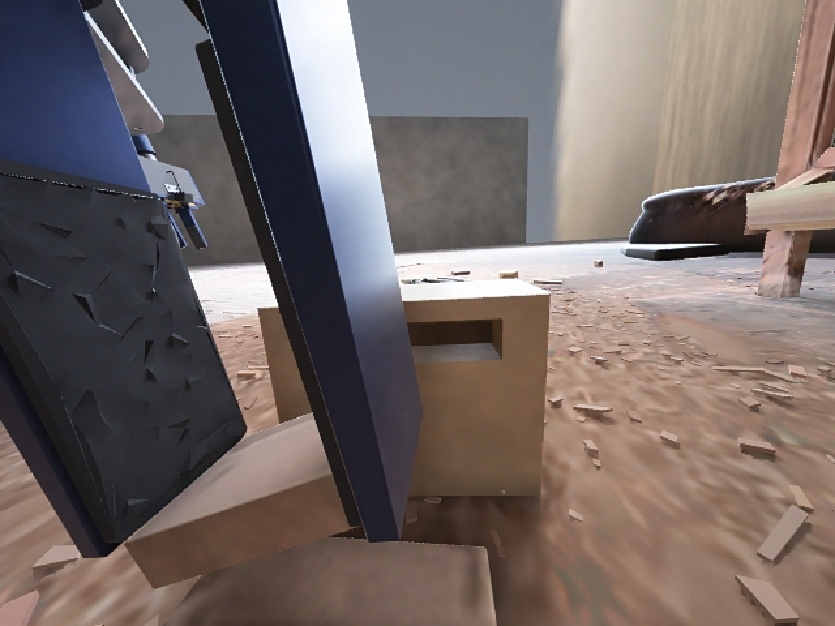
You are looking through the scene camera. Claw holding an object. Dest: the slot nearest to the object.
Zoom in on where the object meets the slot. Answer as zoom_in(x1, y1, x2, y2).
zoom_in(110, 136, 600, 626)
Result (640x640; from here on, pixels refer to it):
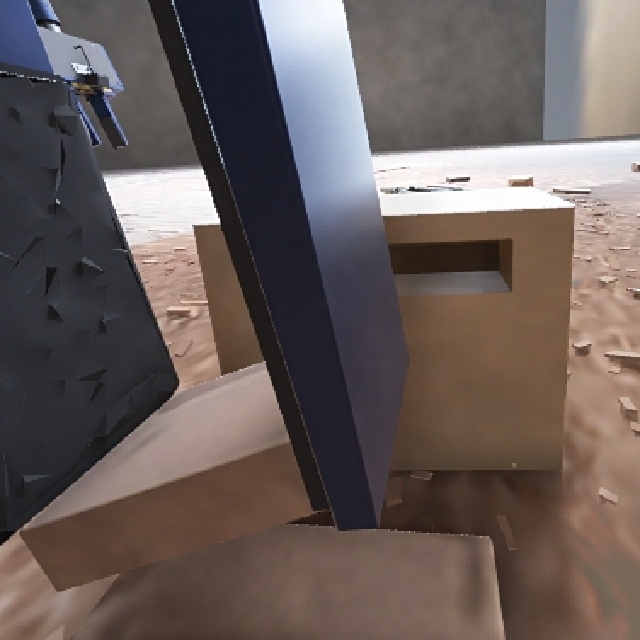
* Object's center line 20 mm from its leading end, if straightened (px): [203, 495]
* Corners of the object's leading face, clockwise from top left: [176, 392], [356, 325], [376, 369], [198, 432]
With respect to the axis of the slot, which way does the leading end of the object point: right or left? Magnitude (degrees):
Right, 2 degrees
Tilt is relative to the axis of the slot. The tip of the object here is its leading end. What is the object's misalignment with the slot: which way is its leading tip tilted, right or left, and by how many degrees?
Right, 2 degrees
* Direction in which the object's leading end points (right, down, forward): [0.07, -0.18, 0.98]
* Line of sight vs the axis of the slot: 19 degrees
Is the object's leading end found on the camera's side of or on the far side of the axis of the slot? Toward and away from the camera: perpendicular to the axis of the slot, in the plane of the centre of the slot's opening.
Far side
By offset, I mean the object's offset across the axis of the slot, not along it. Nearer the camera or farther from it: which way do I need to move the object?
Nearer the camera.
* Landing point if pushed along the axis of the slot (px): [317, 310]
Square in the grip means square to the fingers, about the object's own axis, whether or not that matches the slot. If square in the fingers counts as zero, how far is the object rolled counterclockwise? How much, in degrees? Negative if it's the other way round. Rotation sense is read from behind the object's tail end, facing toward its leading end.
10
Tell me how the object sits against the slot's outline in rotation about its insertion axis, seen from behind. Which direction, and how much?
Counterclockwise, 20 degrees
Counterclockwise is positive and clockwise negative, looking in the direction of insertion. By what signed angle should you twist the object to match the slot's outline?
-20°
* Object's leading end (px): [273, 381]
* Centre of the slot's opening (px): [424, 269]
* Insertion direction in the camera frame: [0.05, -0.23, 0.97]
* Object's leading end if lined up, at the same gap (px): [426, 326]
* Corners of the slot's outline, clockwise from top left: [336, 246], [513, 238], [512, 292], [342, 298]
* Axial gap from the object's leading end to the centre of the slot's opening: 2.59 cm
